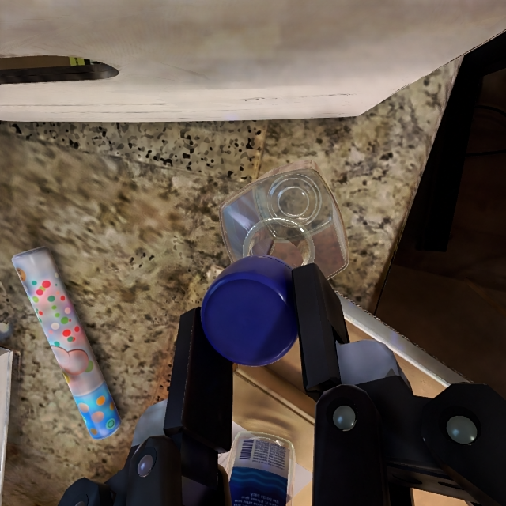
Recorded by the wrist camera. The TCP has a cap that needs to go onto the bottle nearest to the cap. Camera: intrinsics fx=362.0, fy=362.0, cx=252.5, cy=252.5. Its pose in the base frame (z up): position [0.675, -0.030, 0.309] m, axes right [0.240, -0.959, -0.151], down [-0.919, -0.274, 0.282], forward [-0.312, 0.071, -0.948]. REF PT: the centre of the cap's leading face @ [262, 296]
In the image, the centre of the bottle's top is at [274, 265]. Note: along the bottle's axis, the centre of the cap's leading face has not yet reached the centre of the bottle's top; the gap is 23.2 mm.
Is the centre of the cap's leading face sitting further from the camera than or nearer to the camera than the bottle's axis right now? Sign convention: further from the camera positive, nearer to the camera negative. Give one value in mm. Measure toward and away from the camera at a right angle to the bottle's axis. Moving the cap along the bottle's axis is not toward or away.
3.9
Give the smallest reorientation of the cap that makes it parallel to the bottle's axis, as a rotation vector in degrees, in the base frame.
[6, -2, 0]
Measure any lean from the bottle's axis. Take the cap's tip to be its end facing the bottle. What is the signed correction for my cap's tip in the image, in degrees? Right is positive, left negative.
-5.7°
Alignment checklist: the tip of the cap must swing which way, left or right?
left
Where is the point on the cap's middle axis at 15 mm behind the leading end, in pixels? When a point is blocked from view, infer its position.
[252, 313]
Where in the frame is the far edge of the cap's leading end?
[250, 334]
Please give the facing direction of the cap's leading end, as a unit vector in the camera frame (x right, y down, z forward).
[0.24, -0.22, 0.95]
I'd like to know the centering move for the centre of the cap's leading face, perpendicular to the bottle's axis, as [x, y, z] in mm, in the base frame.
[3.9, -0.7, 0.0]
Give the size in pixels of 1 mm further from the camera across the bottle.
2.4
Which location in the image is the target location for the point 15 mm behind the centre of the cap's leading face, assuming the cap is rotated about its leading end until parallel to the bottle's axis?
[256, 316]
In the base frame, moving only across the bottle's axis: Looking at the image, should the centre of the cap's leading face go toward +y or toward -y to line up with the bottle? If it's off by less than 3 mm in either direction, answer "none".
none
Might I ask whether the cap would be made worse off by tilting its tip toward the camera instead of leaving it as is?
No
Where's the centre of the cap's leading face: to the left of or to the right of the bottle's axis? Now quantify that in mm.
0.6 mm left
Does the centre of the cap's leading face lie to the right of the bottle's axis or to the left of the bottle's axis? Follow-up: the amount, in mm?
0.6 mm left
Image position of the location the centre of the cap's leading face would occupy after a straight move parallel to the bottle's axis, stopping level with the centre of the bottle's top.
[270, 273]
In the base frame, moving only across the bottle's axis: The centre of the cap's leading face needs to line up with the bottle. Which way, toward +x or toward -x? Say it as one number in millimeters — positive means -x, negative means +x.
-3.9
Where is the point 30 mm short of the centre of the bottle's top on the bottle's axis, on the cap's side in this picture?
[265, 295]
